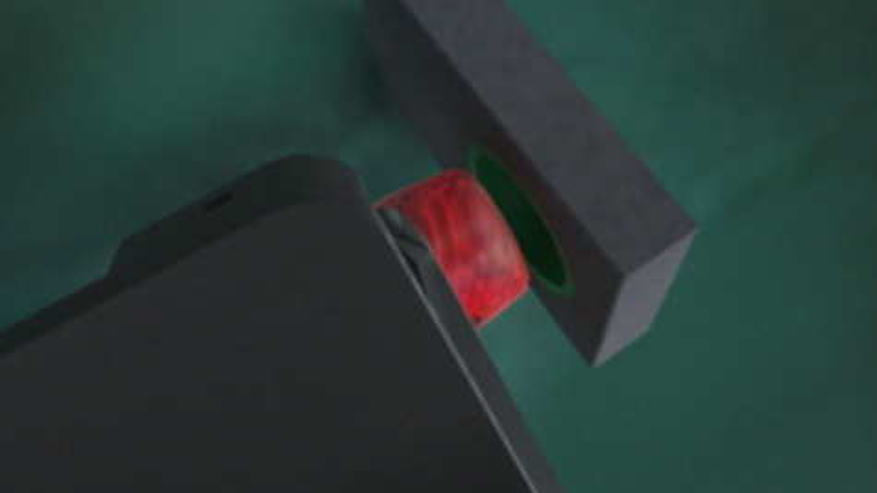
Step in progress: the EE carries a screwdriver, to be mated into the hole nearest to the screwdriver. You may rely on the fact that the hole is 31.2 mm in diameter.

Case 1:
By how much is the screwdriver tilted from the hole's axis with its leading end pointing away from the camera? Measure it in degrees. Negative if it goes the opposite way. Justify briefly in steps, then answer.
Leading end at (497, 224)
10 mm back along its center line: (451, 252)
If it were straight, that would be at (452, 253)
The difference has a component of 0.6 px farther from the camera
At about 0.88 px/mm, that's 0.6 / 0.88 = 0.7 mm
Its rear end leans asin(0.7 / 10) = 4° that way, so its leading end points closer to the camera
Answer: -4
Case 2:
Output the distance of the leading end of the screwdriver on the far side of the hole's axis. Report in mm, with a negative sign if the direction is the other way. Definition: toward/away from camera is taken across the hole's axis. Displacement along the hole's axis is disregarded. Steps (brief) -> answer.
Leading end at (497, 224), hole at (518, 221)
Gap along the axis ≈ 7.4 mm
Pushed straight in, it lands at (530, 204)
Its miss has a component of 18.6 px closer to the camera
Scale that way ≈ 1.27 px/mm
Offset = 18.6 / 1.27 = 14.6 mm
Answer: -14.6
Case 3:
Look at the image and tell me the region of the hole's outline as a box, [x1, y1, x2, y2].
[475, 155, 565, 286]
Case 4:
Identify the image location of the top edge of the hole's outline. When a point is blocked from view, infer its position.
(476, 155)
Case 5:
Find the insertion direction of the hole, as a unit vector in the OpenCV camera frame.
[0.82, -0.52, 0.24]
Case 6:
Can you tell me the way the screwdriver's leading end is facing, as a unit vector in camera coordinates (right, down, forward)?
[0.86, -0.49, 0.17]
